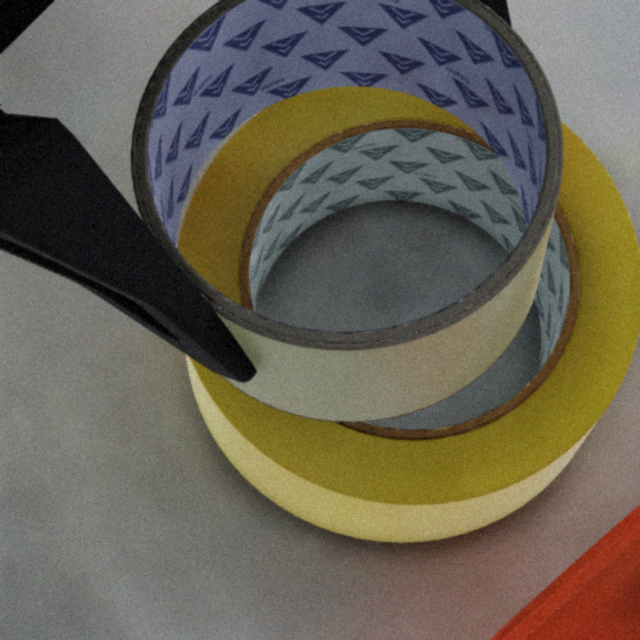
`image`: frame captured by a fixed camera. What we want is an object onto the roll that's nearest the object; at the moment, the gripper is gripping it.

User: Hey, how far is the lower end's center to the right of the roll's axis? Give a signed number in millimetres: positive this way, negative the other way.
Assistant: -14

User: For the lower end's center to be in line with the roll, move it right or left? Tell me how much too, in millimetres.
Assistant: 14 mm right

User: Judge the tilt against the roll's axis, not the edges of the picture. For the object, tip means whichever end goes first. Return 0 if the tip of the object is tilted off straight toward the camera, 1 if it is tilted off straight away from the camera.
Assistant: 0

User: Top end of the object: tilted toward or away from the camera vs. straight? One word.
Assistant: away

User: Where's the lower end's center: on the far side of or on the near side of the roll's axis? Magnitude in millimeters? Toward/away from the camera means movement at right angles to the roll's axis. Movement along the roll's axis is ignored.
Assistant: 7 mm to the near side

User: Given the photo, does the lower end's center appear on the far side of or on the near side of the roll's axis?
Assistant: Near side

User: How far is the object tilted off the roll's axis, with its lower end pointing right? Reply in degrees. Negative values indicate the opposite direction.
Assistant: 4

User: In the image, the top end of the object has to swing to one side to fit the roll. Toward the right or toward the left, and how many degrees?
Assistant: Toward the right, 4°

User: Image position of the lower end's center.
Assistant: (351, 241)

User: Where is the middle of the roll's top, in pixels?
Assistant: (409, 273)

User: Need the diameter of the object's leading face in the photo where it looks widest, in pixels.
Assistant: 381

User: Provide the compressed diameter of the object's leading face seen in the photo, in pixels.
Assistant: 347

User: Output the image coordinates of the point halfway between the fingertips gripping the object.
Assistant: (372, 220)

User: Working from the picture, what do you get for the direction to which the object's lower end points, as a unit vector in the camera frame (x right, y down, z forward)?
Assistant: [0.04, 0.36, 0.93]

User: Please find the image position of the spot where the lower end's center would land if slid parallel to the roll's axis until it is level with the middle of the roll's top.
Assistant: (345, 291)

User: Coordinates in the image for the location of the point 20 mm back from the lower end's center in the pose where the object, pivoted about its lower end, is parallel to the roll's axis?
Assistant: (355, 205)
